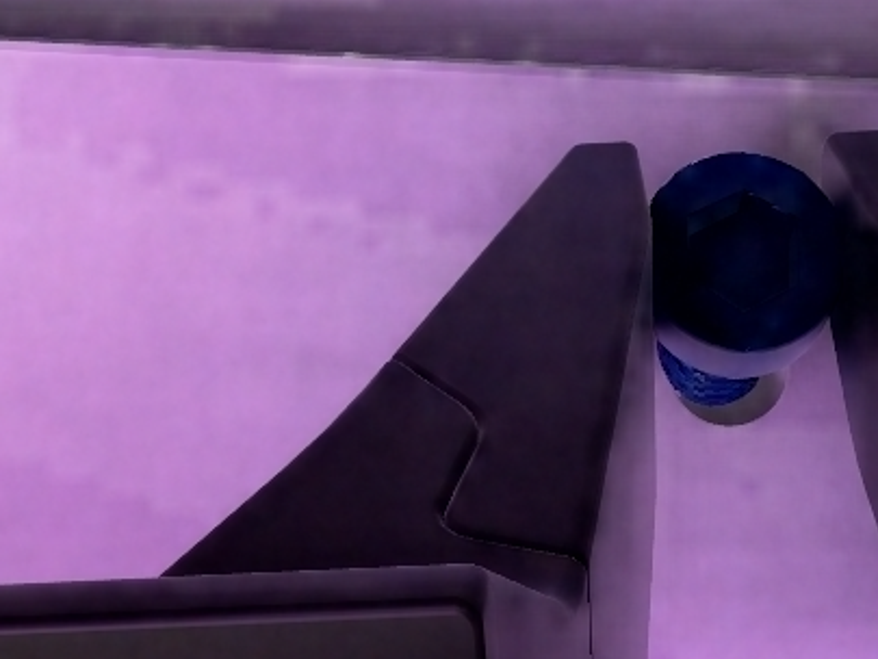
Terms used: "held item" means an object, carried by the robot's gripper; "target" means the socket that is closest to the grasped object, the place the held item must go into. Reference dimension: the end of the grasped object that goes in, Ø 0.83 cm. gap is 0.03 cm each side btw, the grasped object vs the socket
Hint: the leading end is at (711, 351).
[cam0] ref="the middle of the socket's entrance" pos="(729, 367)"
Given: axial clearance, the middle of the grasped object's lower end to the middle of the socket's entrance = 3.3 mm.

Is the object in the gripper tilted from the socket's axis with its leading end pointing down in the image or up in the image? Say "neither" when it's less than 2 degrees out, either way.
Down
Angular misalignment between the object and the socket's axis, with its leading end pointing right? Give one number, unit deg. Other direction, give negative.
0.5
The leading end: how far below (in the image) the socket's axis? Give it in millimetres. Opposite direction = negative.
-1.8
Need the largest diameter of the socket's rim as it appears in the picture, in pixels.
116 px
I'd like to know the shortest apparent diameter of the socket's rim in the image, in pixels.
113 px
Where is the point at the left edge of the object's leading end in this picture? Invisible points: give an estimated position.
(656, 351)
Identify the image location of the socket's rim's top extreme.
(729, 309)
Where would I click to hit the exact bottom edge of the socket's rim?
(729, 425)
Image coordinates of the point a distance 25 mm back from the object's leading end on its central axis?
(735, 260)
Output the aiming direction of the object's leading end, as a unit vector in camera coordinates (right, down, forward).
[0.04, 0.39, 0.92]
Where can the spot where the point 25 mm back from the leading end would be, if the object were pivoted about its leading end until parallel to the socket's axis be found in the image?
(742, 422)
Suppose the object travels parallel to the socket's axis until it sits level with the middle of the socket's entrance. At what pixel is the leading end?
(708, 344)
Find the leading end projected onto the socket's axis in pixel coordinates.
(732, 375)
